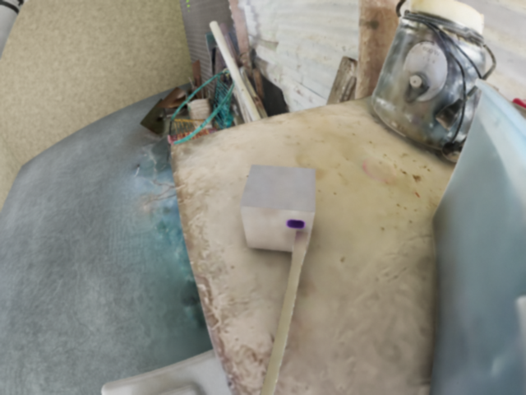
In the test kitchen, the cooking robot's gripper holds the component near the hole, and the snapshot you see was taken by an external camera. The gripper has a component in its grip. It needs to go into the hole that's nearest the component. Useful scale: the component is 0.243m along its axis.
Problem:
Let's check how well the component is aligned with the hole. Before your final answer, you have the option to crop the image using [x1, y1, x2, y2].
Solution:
[250, 190, 350, 290]
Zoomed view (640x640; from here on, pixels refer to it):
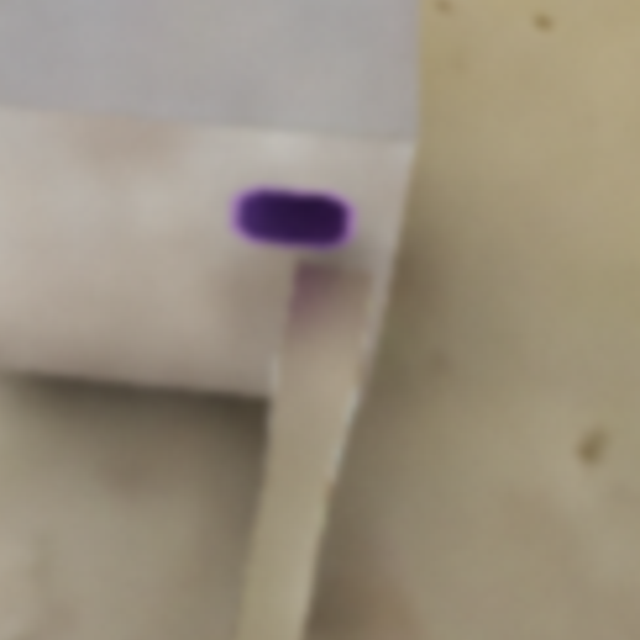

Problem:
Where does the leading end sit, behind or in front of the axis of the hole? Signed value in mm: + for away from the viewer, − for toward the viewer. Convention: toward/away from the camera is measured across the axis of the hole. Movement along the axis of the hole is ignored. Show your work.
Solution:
Leading end at (335,269), hole at (292,218)
Gap along the axis ≈ 1.6 mm
Pushed straight in, it lands at (336,256)
Its miss has a component of 34.0 px away from the viewer
Scale that way ≈ 5.95 px/mm
Offset = 34.0 / 5.95 = 5.7 mm
Answer: 5.7

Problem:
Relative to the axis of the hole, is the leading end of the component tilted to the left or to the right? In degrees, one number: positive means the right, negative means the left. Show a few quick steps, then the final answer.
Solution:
Leading end at (335,269)
30 mm back along its center line: (287,536)
If it were straight, that would be at (313,544)
The difference has a component of 27.5 px to the left
At about 11.23 px/mm, that's 27.5 / 11.23 = 2.4 mm
Its tail end leans asin(2.4 / 30) = 5° that way, so its leading end points to the right
Answer: 5

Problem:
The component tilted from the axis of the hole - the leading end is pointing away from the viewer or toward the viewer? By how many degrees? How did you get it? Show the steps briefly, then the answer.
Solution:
If it were straight, the component would be seen about 55° from end-on
It's seen about 53° from end-on
Its tail end leans 55 - 53 = 2° toward the viewer, so its leading end points away from the viewer
Answer: away, 2°

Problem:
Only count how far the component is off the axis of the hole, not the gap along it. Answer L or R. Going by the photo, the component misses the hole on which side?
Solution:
R
